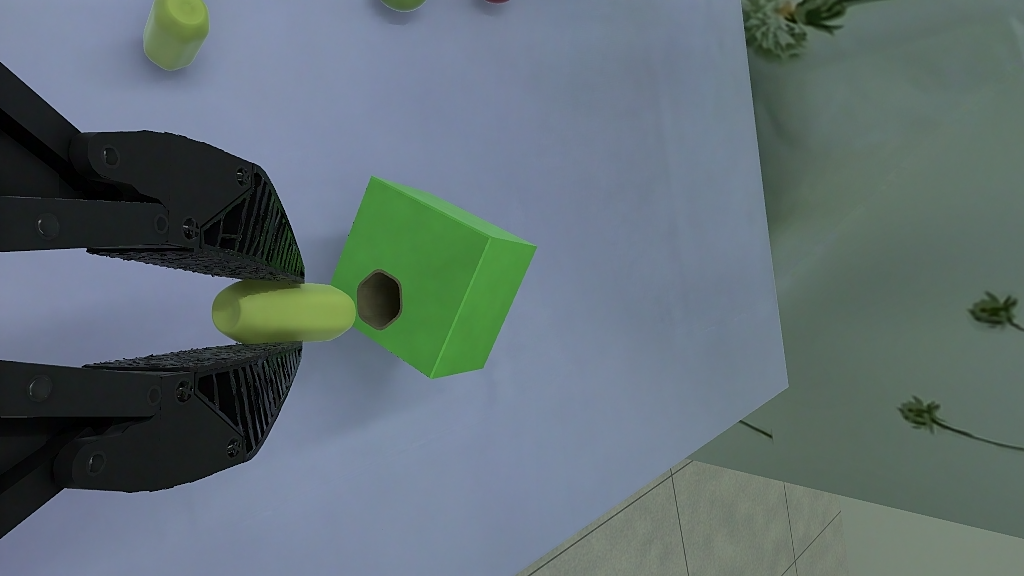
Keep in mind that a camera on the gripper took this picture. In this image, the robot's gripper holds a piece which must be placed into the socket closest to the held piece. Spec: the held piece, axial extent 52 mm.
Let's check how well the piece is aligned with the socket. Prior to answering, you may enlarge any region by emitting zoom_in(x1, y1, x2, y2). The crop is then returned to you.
zoom_in(170, 150, 450, 430)
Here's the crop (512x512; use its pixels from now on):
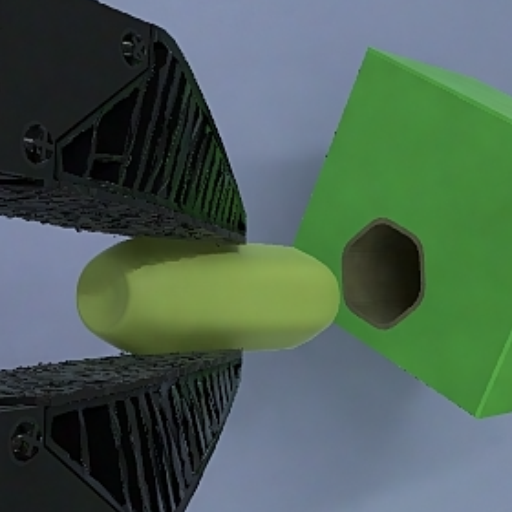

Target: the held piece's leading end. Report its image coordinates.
(315, 298)

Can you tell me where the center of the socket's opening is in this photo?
(382, 273)

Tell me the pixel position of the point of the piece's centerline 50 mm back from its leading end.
(114, 294)

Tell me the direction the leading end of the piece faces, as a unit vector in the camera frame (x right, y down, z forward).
[0.40, 0.05, 0.92]

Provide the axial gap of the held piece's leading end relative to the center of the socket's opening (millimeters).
25 mm

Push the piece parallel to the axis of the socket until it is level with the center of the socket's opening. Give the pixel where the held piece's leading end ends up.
(392, 296)

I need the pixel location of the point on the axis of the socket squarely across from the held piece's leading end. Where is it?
(304, 273)

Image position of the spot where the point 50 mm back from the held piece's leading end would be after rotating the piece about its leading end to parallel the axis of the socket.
(103, 302)

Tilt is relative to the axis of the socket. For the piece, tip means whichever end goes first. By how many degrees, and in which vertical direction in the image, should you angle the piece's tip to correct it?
2° up

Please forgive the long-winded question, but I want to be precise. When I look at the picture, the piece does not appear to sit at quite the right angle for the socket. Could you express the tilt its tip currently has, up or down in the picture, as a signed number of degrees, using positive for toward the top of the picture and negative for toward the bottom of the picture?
-2°

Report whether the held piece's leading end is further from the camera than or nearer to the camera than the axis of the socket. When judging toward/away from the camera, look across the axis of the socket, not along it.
Nearer

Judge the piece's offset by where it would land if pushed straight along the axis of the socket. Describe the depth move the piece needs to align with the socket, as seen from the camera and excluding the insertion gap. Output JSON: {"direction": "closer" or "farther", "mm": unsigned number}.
{"direction": "farther", "mm": 3}

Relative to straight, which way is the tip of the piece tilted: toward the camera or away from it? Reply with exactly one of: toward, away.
away

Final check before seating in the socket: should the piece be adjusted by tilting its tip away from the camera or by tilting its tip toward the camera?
It should be adjusted by tilting its tip 3° toward the camera.
